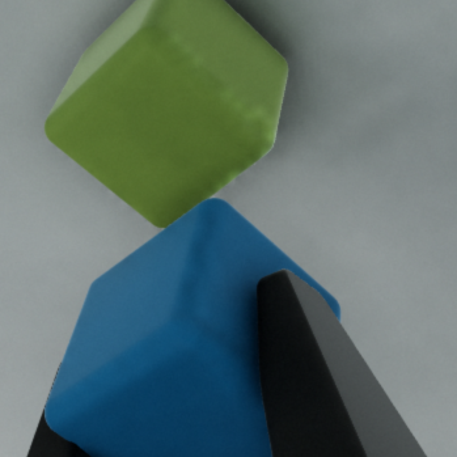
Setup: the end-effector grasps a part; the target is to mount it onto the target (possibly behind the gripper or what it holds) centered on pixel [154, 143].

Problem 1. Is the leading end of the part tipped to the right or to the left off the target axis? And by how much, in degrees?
1 deg left

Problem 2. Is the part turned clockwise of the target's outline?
Yes.

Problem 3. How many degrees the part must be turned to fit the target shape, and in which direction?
2° counterclockwise

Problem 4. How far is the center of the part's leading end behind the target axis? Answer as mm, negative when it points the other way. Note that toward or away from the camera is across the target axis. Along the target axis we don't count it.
7.7

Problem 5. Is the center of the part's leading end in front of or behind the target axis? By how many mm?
7.7 mm behind

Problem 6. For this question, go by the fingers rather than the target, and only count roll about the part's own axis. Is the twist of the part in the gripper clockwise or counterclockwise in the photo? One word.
counterclockwise

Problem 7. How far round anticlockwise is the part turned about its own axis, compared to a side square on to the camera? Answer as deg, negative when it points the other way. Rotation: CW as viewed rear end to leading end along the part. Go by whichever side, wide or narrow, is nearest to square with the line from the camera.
-36

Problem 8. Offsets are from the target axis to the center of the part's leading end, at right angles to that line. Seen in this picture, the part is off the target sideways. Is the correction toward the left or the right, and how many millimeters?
Toward the left, 14.4 mm

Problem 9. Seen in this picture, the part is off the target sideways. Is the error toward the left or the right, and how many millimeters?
Toward the right, 14.4 mm
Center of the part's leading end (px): (216, 289)
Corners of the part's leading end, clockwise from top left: (88, 279), (217, 184), (346, 300), (215, 378)
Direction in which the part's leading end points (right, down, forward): [0.10, -0.61, 0.79]
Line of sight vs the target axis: 36 deg

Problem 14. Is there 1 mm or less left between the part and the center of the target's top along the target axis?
No
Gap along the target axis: 18.3 mm
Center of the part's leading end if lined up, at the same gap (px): (126, 218)
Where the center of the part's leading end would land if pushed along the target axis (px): (234, 210)
